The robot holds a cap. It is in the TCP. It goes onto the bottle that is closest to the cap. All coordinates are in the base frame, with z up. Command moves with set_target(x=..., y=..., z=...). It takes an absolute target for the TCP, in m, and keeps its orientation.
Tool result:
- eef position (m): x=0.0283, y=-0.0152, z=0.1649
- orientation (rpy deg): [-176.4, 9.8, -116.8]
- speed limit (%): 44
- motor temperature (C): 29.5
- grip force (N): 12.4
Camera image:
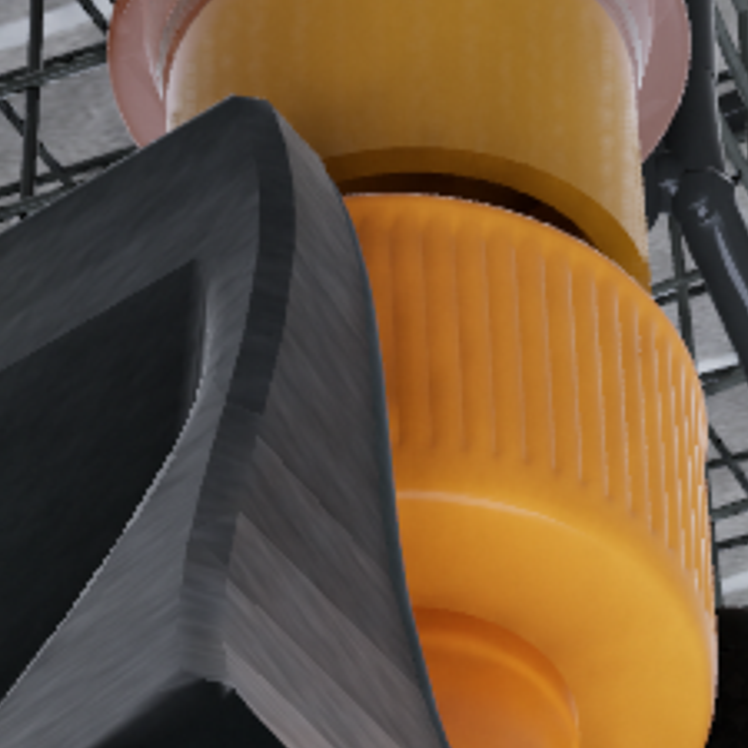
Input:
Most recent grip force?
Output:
12.4 N
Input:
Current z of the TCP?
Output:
0.1649
